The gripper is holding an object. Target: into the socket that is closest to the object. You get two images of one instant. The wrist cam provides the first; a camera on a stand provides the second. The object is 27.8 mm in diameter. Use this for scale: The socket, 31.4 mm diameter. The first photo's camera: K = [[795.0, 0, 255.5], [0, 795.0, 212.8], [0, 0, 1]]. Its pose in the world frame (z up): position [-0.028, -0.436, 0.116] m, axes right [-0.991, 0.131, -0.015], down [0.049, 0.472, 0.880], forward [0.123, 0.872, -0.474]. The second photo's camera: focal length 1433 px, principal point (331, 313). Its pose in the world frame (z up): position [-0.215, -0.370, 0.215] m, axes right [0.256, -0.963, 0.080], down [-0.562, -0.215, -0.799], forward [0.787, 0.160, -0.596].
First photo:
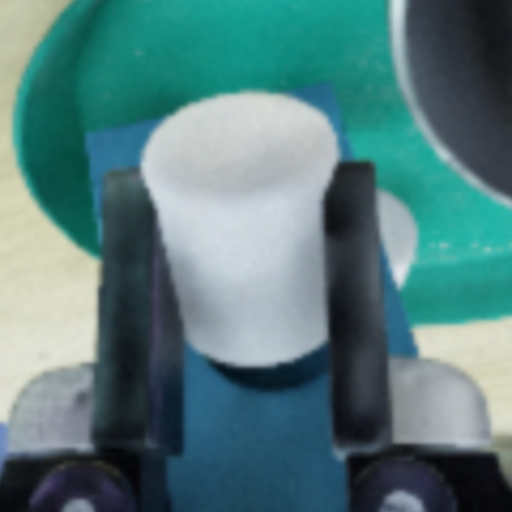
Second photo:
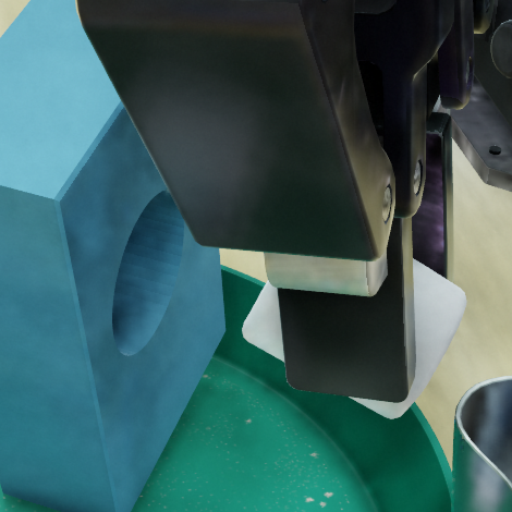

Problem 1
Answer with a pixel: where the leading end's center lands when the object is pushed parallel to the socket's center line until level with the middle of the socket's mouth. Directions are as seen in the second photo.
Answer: (151, 234)
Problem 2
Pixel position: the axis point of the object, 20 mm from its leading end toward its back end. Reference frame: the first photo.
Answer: (247, 209)
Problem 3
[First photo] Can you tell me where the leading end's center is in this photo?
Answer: (261, 304)
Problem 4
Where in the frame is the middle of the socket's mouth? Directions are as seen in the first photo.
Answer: (272, 311)
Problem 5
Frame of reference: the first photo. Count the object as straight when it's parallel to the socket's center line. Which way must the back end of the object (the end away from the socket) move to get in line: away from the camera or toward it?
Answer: Toward it
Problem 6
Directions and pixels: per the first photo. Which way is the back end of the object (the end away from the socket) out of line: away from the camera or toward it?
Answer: Away from the camera
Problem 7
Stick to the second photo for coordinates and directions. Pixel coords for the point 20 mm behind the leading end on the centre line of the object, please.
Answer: (372, 323)
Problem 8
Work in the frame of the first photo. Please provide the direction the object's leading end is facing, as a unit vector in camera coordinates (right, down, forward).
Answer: [0.10, 0.76, 0.64]
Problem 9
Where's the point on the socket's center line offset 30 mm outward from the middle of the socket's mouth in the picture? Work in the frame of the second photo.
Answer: (302, 314)
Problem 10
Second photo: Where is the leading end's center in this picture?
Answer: (275, 267)
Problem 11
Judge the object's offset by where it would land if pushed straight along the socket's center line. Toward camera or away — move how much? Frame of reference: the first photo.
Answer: 8.1 mm away from the camera.
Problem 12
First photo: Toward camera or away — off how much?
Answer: 8.1 mm toward the camera.
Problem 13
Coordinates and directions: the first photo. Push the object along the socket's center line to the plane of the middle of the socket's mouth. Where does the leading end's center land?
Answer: (268, 352)
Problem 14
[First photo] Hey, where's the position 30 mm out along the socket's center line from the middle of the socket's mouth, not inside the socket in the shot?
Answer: (264, 242)
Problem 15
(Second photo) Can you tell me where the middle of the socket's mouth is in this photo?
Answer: (149, 273)
